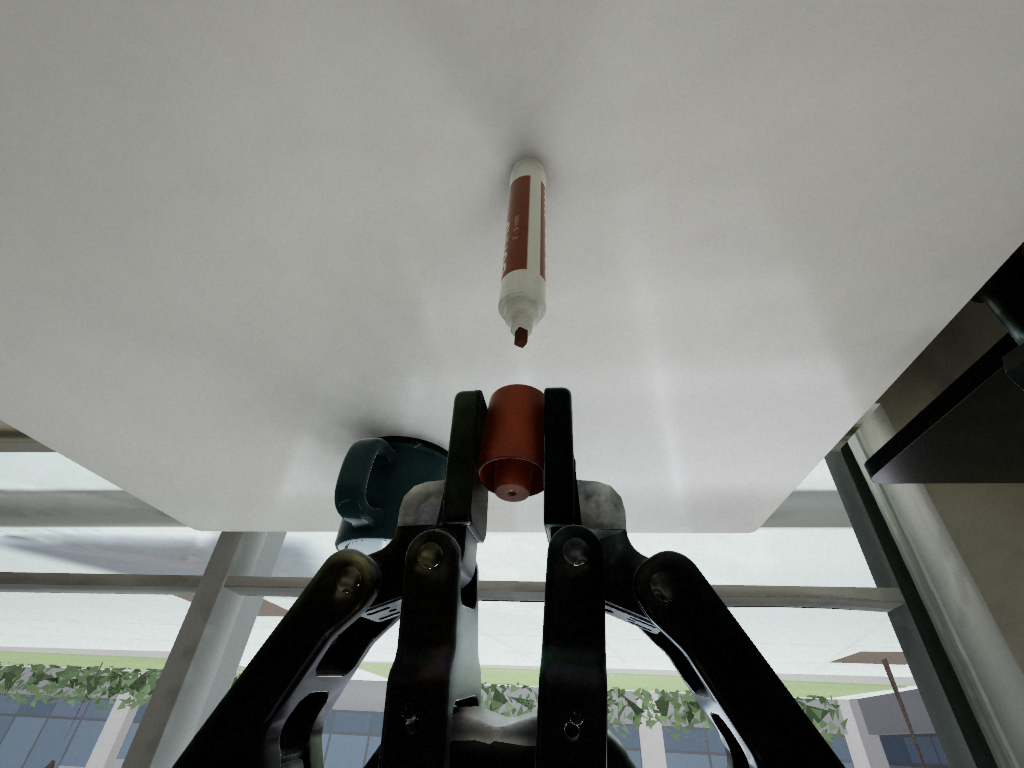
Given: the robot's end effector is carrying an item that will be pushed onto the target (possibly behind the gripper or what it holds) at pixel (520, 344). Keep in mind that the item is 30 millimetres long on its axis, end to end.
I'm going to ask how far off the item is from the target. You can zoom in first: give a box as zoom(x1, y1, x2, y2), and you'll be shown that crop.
zoom(420, 290, 650, 520)
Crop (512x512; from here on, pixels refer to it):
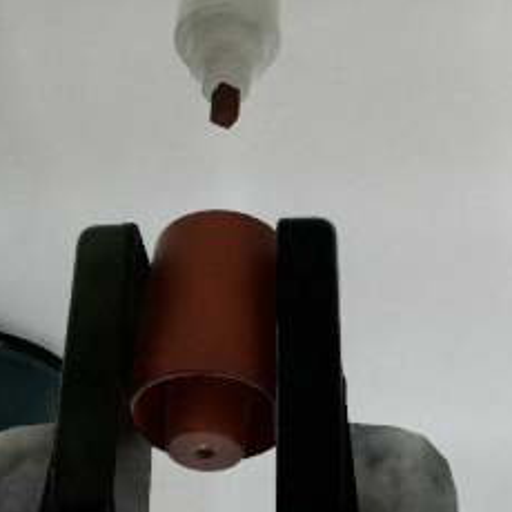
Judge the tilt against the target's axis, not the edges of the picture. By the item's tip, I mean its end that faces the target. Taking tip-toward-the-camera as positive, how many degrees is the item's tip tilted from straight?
-7 degrees
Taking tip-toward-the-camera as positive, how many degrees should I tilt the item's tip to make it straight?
7 degrees
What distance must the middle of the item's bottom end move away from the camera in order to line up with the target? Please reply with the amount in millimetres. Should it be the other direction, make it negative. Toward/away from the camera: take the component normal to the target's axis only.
5
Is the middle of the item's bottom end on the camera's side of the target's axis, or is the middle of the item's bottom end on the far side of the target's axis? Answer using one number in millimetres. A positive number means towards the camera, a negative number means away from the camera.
5
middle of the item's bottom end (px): (221, 255)
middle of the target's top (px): (224, 120)
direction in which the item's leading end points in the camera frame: [0.08, -0.71, 0.70]
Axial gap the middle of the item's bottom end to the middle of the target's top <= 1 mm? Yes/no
no
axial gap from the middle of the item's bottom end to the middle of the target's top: 29 mm
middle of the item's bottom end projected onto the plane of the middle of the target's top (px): (228, 97)
